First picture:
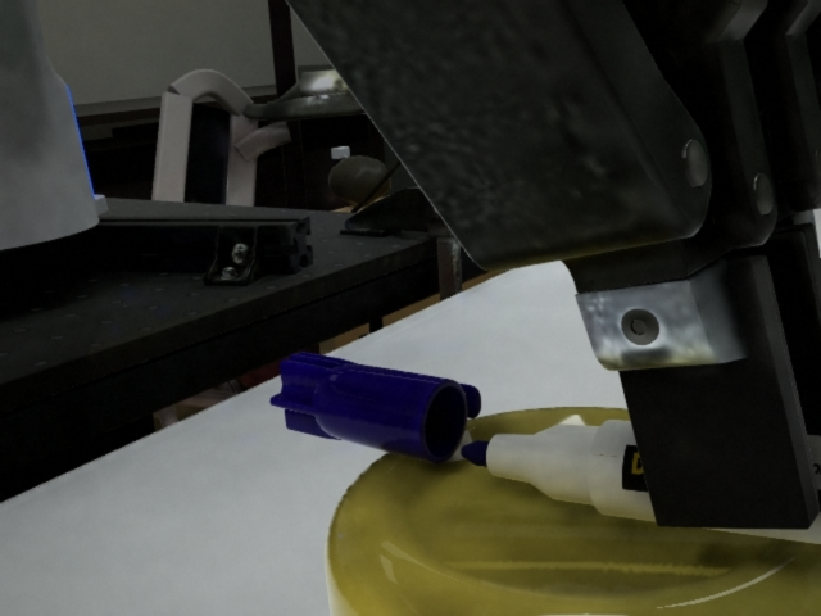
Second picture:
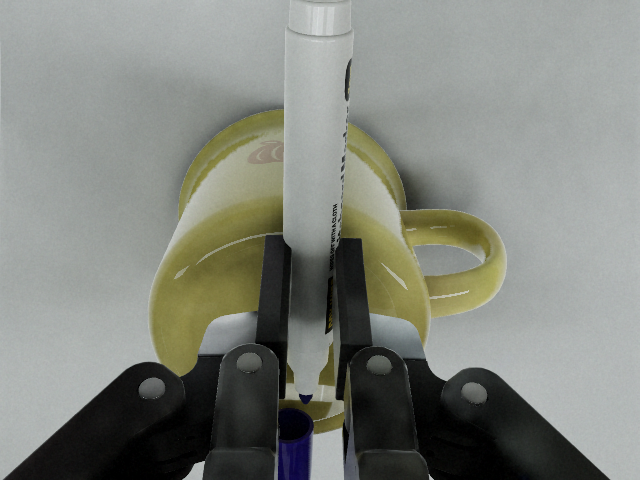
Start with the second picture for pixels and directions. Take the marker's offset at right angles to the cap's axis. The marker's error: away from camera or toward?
Away from the camera.
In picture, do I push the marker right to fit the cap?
No
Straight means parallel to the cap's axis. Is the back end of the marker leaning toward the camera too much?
Yes
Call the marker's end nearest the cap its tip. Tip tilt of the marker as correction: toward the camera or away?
As correction, the tip should be tilted 6.6° toward the camera.
